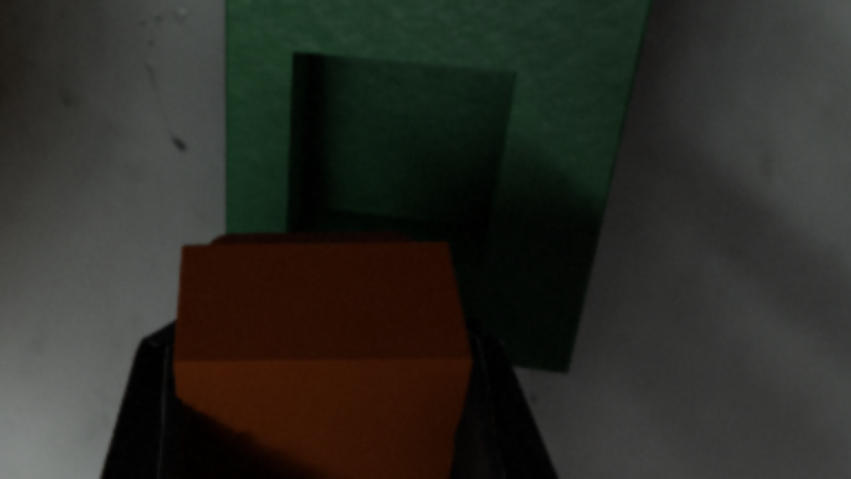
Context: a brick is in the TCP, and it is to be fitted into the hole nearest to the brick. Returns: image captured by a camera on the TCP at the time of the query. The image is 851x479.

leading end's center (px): (309, 306)
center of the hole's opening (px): (392, 164)
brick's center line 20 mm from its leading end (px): (316, 424)
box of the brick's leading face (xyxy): [204, 228, 420, 374]
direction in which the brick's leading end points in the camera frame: [0.00, -0.71, 0.71]
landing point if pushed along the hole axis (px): (351, 182)

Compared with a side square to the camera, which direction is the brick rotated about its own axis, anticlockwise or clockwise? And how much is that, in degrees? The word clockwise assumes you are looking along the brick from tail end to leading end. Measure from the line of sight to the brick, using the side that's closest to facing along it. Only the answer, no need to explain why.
clockwise, 4°

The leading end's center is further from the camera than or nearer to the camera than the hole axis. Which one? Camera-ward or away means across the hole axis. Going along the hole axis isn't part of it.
further

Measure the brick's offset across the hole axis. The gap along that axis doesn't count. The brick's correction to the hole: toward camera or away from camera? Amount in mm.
Toward camera, 5 mm.

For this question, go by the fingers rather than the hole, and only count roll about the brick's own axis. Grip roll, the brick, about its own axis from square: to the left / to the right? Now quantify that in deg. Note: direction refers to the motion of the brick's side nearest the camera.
0°

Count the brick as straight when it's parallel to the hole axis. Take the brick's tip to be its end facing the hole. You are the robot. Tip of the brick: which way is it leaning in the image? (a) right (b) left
b

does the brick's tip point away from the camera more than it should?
no

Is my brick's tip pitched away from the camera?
No.
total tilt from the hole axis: 18°
